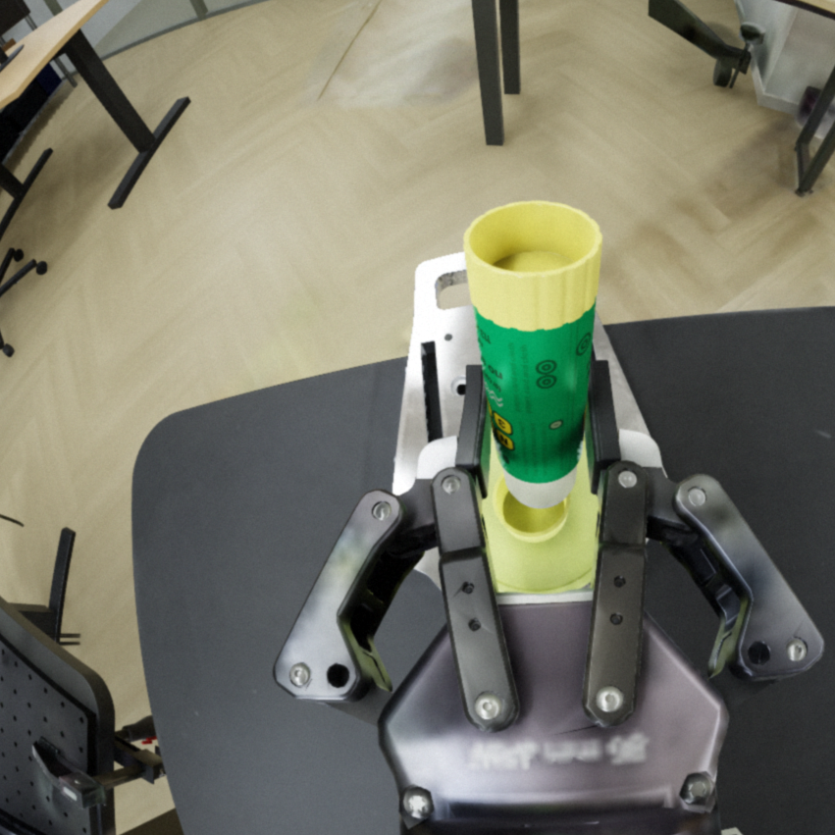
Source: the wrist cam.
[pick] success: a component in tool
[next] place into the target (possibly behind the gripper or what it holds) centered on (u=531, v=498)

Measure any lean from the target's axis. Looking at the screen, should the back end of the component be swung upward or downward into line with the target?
downward

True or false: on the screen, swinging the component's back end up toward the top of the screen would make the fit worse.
True

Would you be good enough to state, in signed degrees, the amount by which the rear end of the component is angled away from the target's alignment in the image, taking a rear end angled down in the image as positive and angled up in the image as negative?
-17.2°

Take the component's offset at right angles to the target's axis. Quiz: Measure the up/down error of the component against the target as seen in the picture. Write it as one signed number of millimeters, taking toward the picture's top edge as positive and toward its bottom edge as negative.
+5.8 mm

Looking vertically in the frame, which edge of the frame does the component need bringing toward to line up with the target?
The bottom edge

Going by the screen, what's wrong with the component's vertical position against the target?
It's high

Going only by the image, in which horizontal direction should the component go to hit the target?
Leftward

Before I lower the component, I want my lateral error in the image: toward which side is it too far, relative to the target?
The right.
